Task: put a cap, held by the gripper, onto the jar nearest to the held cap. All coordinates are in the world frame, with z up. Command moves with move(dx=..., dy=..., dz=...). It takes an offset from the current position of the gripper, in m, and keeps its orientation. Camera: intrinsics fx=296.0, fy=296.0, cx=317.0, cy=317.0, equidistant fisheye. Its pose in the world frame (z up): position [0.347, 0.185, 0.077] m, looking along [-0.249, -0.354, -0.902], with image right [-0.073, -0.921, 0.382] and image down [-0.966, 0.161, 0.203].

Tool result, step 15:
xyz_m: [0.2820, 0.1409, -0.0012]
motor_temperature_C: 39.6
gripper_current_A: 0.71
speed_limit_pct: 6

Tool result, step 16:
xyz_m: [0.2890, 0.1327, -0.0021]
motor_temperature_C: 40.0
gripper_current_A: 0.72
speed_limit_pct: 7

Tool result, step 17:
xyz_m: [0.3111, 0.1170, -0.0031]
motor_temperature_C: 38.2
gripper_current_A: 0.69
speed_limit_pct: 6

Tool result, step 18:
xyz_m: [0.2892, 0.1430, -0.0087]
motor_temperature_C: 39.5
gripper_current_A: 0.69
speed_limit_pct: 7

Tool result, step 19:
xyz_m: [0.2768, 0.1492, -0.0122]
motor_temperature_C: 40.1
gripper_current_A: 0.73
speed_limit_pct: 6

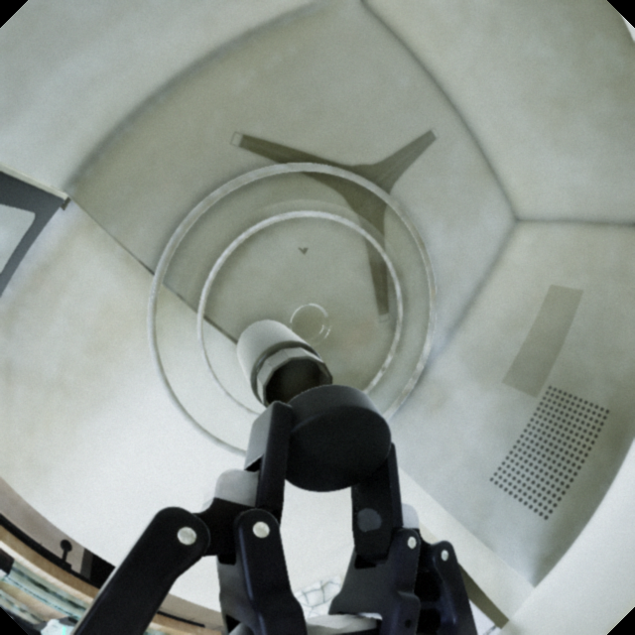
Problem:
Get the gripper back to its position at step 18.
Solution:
move(dx=0.0124, dy=-0.0062, dz=0.0035)
